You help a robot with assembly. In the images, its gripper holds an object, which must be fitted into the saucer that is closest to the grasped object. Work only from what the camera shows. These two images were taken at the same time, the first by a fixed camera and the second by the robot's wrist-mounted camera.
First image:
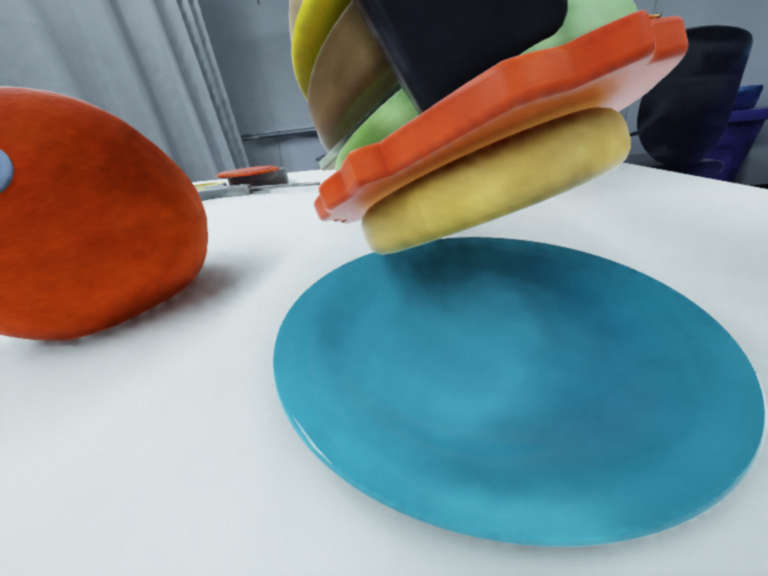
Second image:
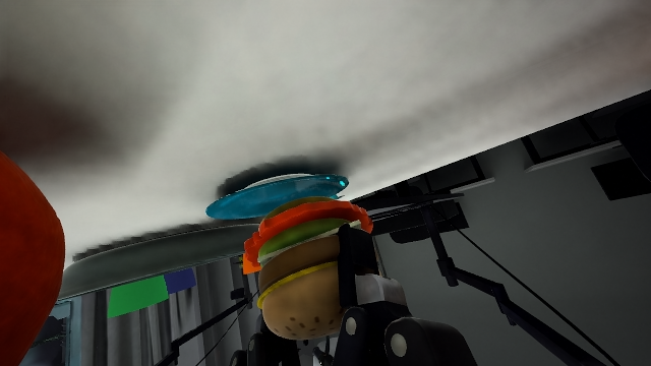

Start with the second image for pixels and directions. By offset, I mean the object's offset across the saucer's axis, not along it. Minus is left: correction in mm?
-11.2 mm
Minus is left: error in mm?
11.2 mm
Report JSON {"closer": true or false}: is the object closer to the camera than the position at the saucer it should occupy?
{"closer": true}
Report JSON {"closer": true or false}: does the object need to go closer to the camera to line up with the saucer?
{"closer": false}
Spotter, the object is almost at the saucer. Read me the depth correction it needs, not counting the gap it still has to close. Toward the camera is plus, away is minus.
-4.8 mm
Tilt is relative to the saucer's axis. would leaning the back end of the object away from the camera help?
yes
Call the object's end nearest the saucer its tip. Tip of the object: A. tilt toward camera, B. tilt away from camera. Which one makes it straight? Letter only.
A
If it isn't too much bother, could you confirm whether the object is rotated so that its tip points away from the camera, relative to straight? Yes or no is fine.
Yes
